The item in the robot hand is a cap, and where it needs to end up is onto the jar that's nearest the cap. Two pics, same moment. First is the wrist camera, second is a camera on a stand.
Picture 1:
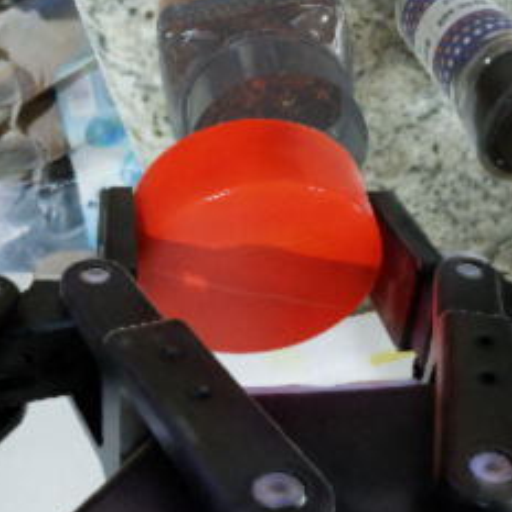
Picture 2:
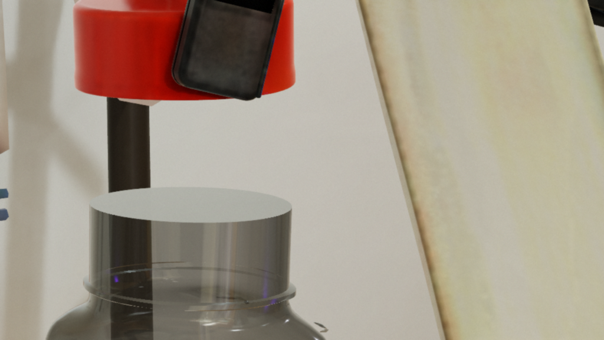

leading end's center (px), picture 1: (247, 213)
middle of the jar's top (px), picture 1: (278, 154)
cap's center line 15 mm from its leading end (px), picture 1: (255, 259)
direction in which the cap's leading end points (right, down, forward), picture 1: [-0.03, -0.56, 0.83]
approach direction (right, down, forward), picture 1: [-0.02, -0.51, 0.86]
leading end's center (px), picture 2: (185, 86)
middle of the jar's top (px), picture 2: (191, 203)
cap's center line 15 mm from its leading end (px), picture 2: (183, 26)
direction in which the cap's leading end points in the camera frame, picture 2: [0.03, 0.98, 0.19]
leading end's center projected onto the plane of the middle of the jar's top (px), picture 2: (184, 195)
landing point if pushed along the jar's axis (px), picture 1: (235, 147)
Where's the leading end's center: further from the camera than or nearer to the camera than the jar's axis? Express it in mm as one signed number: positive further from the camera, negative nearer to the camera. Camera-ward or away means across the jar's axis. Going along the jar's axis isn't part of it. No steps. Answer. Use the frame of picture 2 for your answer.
12.3
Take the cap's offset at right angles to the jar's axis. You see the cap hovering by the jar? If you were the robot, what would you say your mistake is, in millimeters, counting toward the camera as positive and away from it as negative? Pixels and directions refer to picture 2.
-12.3 mm
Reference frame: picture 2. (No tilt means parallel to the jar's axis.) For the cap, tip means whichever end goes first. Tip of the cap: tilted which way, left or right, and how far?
3° to the right
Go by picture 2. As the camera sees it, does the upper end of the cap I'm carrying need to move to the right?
Yes
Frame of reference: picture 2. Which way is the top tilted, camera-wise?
Toward the camera.
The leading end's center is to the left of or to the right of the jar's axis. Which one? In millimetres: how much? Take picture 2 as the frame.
1.6 mm left
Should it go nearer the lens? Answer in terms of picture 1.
No
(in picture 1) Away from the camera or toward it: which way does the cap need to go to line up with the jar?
away
